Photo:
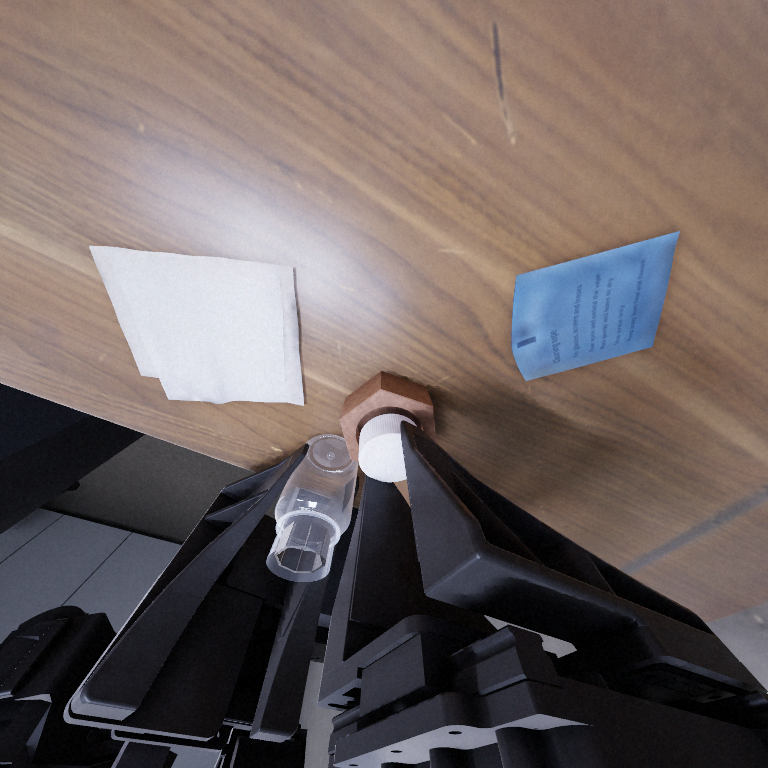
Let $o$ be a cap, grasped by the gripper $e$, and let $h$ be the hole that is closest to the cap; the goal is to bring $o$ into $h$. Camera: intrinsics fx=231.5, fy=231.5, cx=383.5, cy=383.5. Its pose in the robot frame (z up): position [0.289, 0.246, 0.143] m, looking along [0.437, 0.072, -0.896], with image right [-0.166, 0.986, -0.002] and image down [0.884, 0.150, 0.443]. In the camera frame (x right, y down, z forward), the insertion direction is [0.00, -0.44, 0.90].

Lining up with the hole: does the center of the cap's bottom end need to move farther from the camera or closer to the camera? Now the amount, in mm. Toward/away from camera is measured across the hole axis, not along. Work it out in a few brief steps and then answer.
Leading end at [389, 438], hole at [389, 435]
Gap along the axis ≈ 2.6 mm
Pushed straight in, it lands at [389, 435]
Its miss has a component of 0.0 px closer to the camera
Scale that way ≈ 1.27 px/mm
Offset = 0.0 / 1.27 = 0.0 mm
So: 0.0 mm
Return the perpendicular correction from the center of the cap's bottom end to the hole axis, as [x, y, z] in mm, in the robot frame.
[0.0, 0.0, 0.0]
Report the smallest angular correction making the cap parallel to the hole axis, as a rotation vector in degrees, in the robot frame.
[3, -1, 0]
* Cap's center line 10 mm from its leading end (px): [390, 449]
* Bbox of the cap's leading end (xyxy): [359, 413, 419, 459]
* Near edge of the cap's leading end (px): [389, 413]
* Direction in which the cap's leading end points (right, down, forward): [-0.05, -0.47, 0.88]
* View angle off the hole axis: 39°
